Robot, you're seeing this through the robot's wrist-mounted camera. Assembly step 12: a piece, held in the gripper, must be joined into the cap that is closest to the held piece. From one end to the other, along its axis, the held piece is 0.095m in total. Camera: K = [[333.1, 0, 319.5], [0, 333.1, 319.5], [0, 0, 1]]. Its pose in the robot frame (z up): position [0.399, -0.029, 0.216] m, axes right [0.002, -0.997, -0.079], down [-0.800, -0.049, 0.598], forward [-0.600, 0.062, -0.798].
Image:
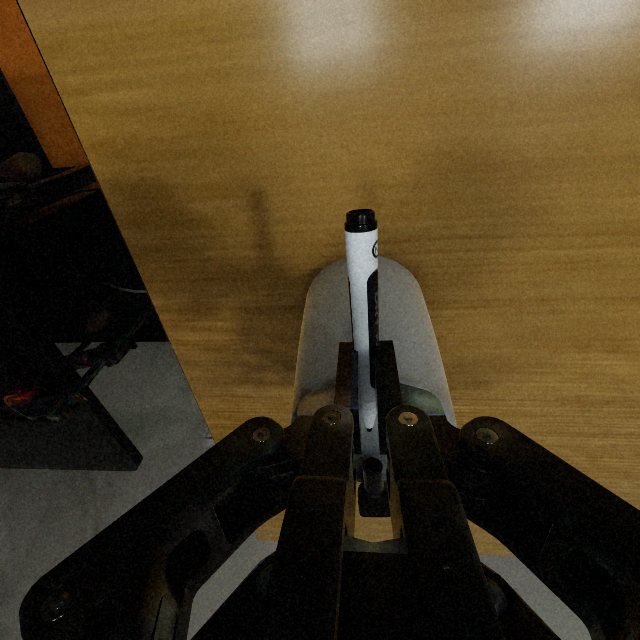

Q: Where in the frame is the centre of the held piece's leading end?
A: (369, 432)

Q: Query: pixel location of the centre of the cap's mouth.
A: (372, 466)

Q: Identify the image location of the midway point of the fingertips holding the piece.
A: (366, 362)

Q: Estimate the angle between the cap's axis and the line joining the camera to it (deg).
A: 30 degrees

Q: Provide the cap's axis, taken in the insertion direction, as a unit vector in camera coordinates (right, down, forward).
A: [0.13, 0.80, 0.58]

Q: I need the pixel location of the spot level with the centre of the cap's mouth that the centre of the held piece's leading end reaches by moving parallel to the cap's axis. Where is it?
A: (371, 465)

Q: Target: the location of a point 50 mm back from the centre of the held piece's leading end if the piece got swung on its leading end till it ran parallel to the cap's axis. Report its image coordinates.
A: (363, 347)

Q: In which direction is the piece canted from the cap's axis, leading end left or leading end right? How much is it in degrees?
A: Left, 1 degree

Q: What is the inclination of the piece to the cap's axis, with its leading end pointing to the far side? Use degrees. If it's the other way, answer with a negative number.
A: -8

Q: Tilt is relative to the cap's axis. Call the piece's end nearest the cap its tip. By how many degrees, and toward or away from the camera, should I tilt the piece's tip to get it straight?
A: 8 degrees, away from the camera.

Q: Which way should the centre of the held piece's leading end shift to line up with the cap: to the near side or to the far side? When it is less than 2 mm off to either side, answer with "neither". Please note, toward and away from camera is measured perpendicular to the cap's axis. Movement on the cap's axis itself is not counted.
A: neither

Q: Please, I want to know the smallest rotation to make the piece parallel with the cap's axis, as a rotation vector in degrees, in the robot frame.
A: [1, -8, 1]

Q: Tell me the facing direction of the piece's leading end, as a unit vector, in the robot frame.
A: [-0.98, -0.11, 0.14]
